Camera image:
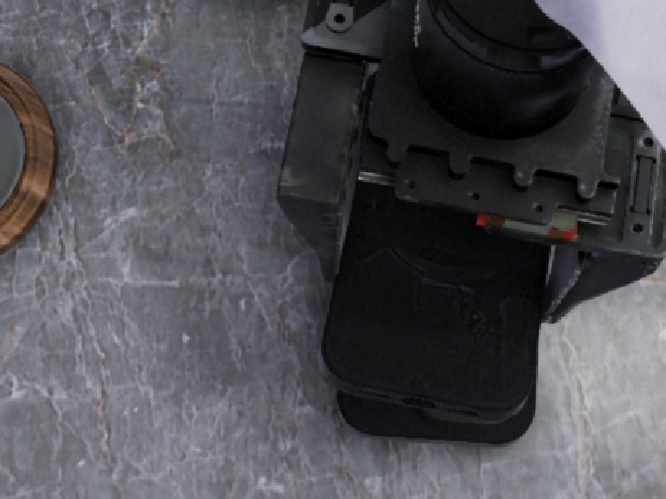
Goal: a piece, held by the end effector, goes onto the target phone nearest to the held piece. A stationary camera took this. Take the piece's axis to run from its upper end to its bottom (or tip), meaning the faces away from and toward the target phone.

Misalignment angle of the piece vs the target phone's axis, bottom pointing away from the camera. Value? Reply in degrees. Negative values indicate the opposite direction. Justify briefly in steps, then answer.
Bottom at (448, 225)
10 mm back along its center line: (452, 212)
If it were straight, that would be at (450, 217)
The difference has a component of 5.8 px farther from the camera
At about 2.59 px/mm, that's 5.8 / 2.59 = 2.2 mm
Its upper end leans asin(2.2 / 10) = 13° that way, so its bottom points closer to the camera
Answer: -13
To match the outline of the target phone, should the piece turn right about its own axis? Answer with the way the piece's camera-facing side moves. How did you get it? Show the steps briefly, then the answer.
Across its bottom, its midline runs from (350, 206) to (548, 245)
Matched to the target phone, that would run from (348, 215) to (548, 235)
So it's rolled about 7° left
Answer: Yes
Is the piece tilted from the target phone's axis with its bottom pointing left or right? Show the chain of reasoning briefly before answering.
Bottom at (448, 225)
10 mm back along its center line: (452, 212)
If it were straight, that would be at (450, 217)
The difference has a component of 1.6 px right
At about 2.73 px/mm, that's 1.6 / 2.73 = 0.6 mm
Its upper end leans asin(0.6 / 10) = 3° that way, so its bottom points left
Answer: Left
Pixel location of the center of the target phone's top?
(445, 246)
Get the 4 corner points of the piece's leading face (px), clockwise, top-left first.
(383, 45), (570, 82), (522, 430), (311, 387)
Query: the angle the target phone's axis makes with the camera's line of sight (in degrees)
17°
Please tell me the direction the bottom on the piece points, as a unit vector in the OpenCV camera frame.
[-0.08, 0.47, 0.88]
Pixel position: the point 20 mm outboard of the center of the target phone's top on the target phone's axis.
(447, 230)
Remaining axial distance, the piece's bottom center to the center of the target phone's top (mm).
29.0 mm
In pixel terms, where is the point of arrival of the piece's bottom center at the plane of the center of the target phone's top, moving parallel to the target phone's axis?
(445, 247)
